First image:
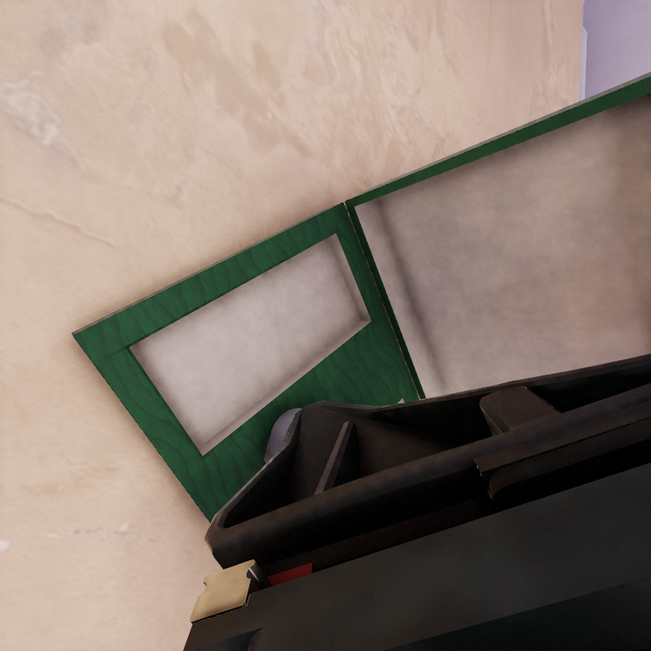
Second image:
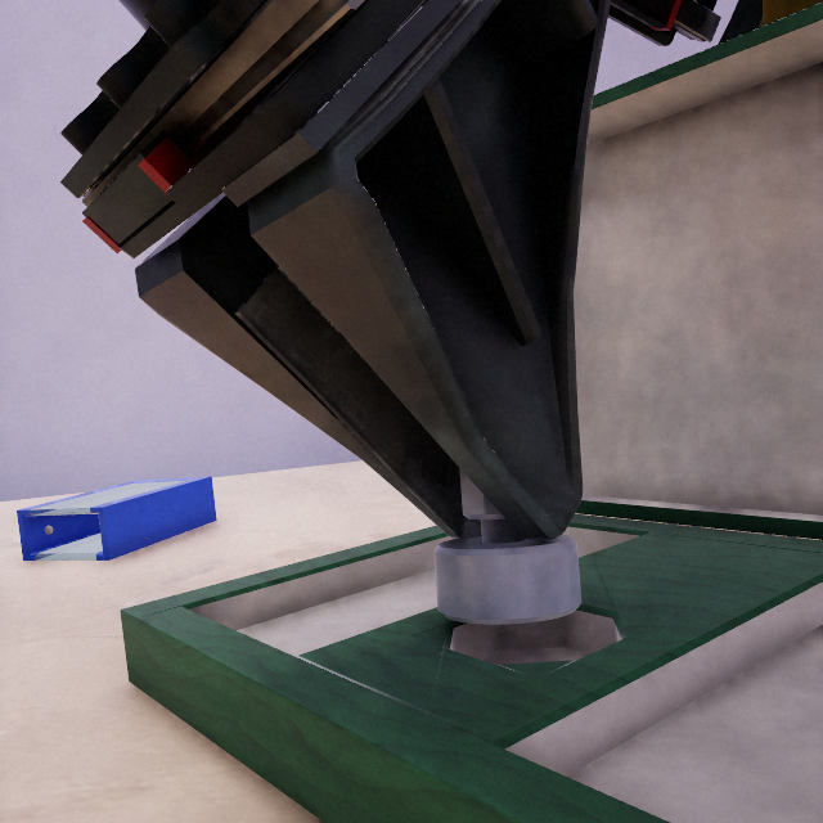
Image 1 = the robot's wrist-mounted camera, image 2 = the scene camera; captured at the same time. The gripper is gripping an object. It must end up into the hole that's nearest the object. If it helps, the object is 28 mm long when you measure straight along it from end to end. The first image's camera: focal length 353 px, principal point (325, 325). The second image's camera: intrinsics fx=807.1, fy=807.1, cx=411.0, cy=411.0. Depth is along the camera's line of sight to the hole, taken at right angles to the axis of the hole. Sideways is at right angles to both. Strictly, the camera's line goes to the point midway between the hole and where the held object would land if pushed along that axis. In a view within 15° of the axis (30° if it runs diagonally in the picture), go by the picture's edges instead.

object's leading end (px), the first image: (294, 438)
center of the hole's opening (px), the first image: (296, 447)
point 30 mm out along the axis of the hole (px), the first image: (338, 471)
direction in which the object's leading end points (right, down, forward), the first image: [-0.64, 0.08, 0.77]
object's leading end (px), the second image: (509, 610)
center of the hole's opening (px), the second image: (532, 629)
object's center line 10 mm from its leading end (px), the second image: (505, 554)
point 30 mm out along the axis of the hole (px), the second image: (516, 460)
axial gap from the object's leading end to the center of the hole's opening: 2 mm
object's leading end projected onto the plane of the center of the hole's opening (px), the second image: (510, 622)
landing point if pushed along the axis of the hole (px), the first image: (291, 436)
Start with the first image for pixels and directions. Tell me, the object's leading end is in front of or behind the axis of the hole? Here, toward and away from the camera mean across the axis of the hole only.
in front
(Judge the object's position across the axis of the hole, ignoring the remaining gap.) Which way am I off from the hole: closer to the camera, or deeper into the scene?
Closer to the camera.
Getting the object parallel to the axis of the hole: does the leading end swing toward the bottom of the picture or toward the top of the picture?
up
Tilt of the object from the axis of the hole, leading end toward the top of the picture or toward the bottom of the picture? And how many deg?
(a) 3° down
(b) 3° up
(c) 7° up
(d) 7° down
d
